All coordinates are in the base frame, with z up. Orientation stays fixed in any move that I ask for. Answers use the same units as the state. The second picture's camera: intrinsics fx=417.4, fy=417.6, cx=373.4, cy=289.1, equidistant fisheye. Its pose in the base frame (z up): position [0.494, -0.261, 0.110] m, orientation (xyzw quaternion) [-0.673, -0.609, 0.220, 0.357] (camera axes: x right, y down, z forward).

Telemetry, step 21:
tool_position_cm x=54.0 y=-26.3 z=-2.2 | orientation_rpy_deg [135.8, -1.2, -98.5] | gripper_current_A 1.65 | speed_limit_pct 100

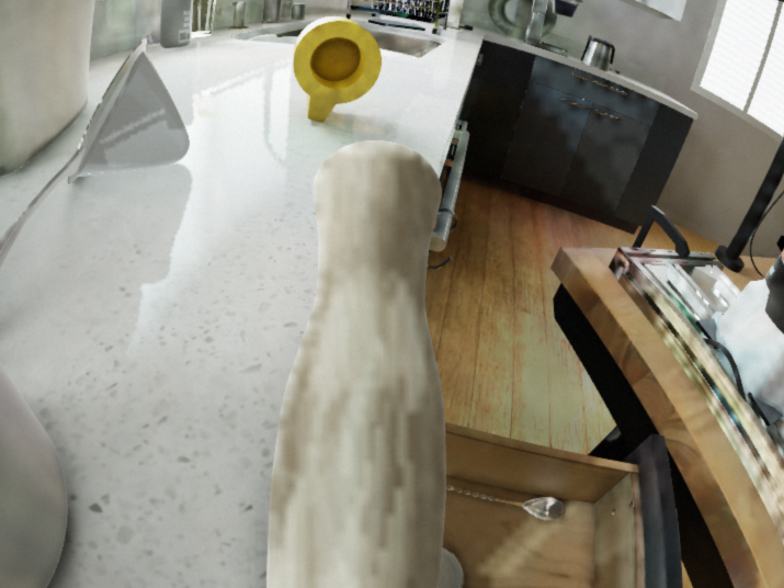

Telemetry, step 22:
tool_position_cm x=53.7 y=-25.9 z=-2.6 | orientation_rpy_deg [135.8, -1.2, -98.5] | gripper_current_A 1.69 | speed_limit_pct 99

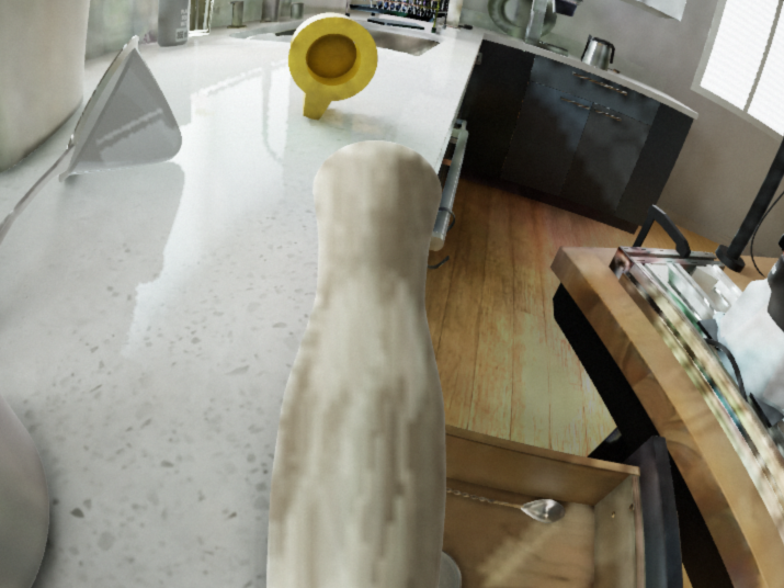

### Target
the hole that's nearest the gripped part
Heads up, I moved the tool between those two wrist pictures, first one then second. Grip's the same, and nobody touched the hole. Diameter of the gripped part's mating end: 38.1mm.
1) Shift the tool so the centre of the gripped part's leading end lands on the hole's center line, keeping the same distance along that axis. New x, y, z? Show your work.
Now at x=53.7 y=-25.9 z=-2.6
Move by x=0.0 y=0.3 z=-0.3
x: 53.7 + 0.0 = 53.7
y: -25.9 + 0.3 = -25.6
z: -2.6 - 0.3 = -2.9
Answer: x=53.7 y=-25.6 z=-2.9
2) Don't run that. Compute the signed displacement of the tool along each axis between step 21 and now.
x=-0.3 y=0.4 z=-0.4
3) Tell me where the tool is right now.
x=53.7 y=-25.9 z=-2.6
